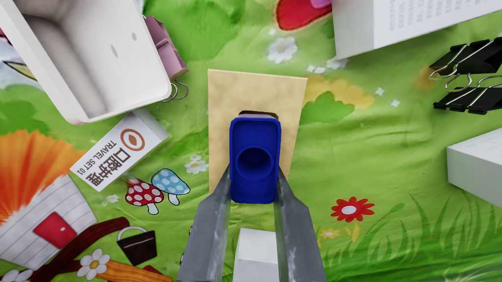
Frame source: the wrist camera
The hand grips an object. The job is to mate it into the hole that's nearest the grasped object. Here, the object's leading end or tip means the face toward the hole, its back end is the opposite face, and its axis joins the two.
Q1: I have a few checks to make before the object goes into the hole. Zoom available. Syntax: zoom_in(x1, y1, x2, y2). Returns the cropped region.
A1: zoom_in(210, 100, 330, 220)
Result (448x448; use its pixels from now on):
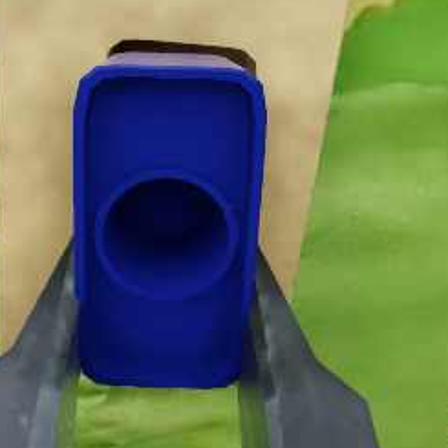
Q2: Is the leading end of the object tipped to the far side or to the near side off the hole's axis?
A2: far side
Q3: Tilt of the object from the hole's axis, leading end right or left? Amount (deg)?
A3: 0 deg
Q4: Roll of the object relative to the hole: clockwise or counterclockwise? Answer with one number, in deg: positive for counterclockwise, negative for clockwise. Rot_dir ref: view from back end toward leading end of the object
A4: 3
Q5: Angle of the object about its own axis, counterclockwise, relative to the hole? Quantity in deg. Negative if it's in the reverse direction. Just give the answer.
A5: 3
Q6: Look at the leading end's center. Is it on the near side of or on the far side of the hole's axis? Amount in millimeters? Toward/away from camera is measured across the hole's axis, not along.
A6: near side, 0.3 mm
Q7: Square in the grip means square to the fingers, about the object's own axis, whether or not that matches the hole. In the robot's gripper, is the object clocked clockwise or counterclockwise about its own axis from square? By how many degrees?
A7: counterclockwise, 1 deg
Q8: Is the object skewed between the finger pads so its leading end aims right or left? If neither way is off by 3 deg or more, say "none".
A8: none
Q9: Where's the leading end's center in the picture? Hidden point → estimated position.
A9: (164, 182)
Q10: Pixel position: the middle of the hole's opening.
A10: (169, 179)
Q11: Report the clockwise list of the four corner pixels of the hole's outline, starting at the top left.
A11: (103, 36), (263, 50), (225, 301), (89, 290)
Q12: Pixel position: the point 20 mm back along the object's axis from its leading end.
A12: (165, 228)
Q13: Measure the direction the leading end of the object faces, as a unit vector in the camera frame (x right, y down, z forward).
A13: [0.01, -0.28, 0.96]
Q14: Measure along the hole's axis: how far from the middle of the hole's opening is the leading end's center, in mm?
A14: 1.8 mm
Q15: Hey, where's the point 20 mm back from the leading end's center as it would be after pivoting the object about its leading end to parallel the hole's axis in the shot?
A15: (165, 236)
